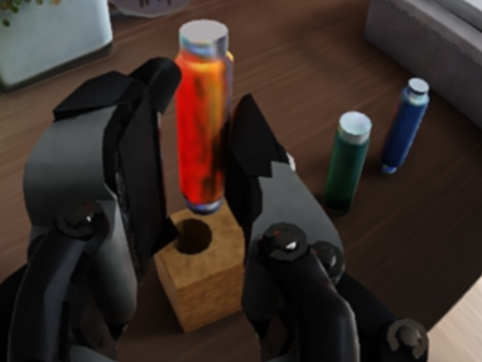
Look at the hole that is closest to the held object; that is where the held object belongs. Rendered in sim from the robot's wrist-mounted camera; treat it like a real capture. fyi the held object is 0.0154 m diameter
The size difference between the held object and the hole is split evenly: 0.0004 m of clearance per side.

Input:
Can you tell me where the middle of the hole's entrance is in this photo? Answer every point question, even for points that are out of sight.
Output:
(190, 236)

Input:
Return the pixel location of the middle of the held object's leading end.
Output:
(204, 202)

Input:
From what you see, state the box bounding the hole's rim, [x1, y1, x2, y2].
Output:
[169, 218, 212, 254]

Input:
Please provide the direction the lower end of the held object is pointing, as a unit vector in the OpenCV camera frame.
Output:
[0.00, 0.77, 0.64]

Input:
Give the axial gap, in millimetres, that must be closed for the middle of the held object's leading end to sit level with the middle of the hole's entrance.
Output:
22 mm

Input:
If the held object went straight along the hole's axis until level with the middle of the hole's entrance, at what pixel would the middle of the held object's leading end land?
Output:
(205, 235)

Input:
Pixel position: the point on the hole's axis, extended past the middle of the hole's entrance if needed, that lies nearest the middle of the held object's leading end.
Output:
(187, 203)

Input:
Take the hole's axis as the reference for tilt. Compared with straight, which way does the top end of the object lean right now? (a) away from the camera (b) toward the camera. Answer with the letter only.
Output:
a

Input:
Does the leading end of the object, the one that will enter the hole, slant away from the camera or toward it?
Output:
toward

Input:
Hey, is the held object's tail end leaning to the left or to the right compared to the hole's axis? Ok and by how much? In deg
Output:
right, 1.9°

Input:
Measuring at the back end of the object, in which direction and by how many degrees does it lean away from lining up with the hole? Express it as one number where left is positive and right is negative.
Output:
-1.9°

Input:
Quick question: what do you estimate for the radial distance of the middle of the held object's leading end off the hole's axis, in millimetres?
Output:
5 mm
